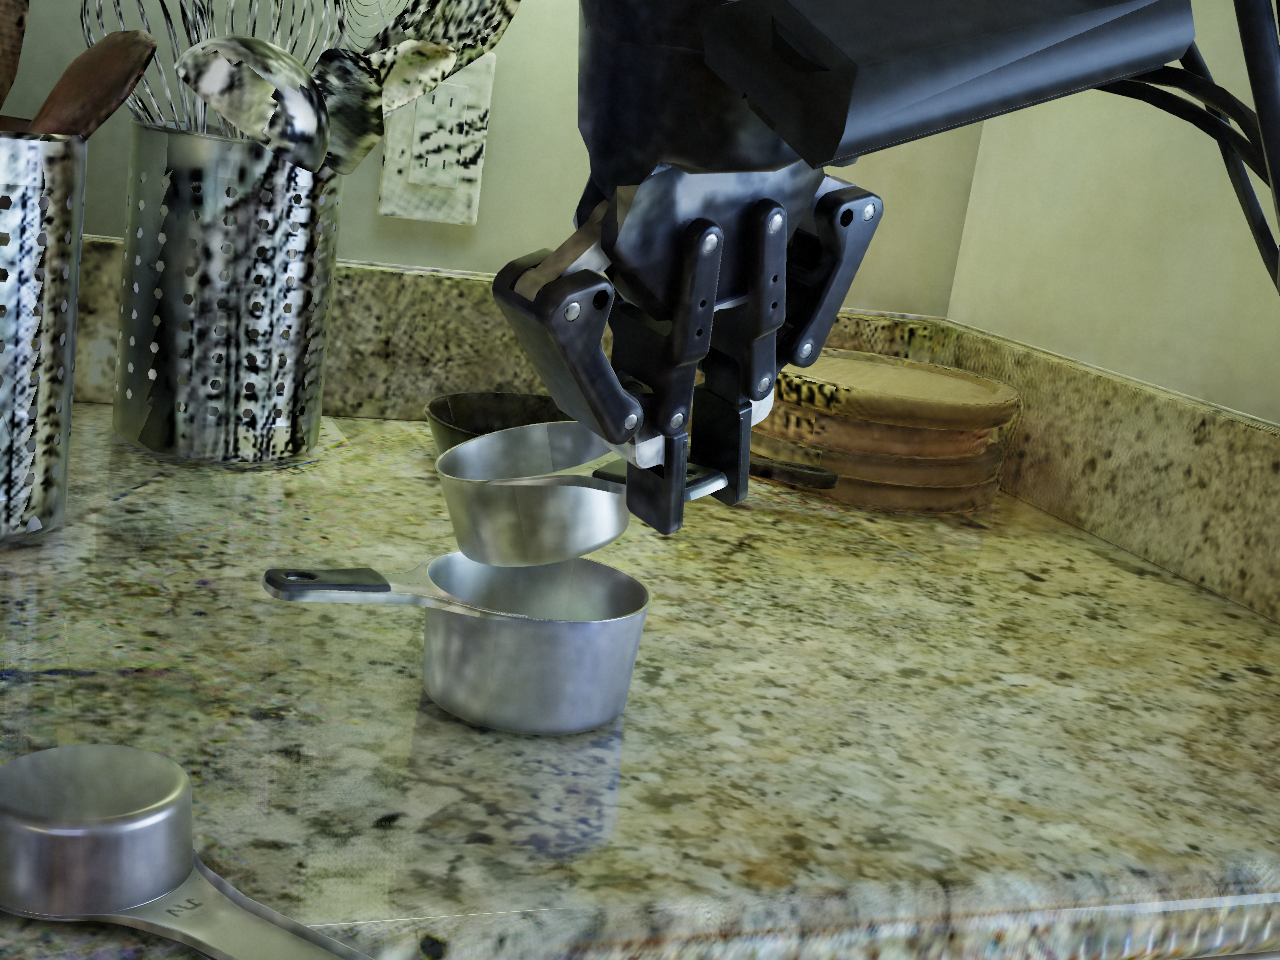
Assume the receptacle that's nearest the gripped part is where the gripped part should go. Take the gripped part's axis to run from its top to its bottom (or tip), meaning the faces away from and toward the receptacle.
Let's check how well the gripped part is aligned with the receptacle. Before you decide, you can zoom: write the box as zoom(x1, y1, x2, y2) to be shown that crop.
zoom(390, 310, 790, 710)
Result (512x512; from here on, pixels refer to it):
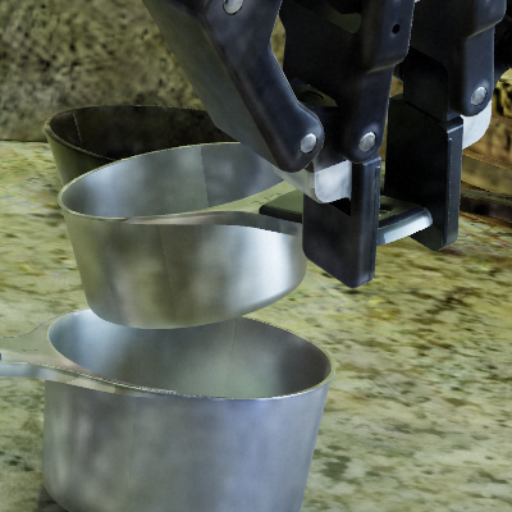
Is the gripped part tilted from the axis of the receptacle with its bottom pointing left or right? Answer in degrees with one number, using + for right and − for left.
16
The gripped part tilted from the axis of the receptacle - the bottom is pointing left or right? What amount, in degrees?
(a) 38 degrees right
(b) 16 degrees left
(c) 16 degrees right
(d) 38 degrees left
c
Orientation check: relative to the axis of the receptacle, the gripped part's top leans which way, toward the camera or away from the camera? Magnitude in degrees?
4 degrees toward
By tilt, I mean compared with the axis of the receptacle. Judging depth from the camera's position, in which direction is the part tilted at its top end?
Toward the camera's position
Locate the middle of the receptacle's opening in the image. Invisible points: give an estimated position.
(190, 348)
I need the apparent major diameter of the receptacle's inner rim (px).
282
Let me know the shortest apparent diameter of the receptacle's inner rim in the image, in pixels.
86
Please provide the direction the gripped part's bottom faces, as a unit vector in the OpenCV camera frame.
[0.14, 0.95, 0.30]
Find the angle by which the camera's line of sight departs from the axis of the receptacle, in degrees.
72
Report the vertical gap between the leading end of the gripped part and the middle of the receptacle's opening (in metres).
0.0182
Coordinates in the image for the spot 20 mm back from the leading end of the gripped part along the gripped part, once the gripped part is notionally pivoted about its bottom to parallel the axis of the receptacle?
(207, 225)
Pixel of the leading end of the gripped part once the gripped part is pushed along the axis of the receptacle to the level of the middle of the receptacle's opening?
(190, 349)
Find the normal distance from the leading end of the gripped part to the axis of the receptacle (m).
0.0012
